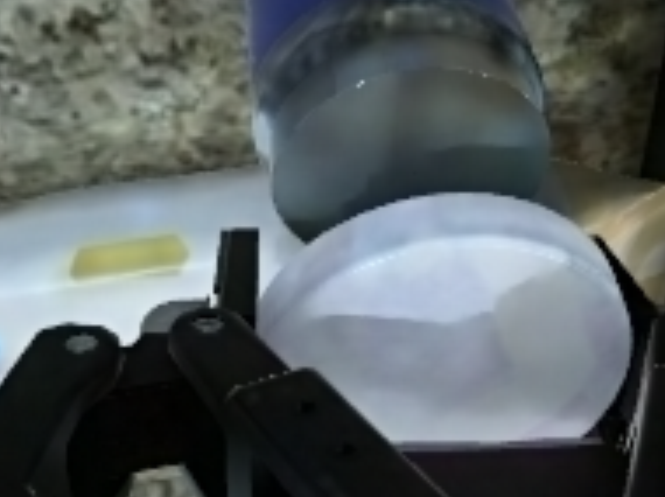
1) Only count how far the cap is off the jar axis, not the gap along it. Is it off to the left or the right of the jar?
left
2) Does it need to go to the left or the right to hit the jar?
right
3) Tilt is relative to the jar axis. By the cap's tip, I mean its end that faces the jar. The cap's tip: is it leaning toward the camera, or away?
away
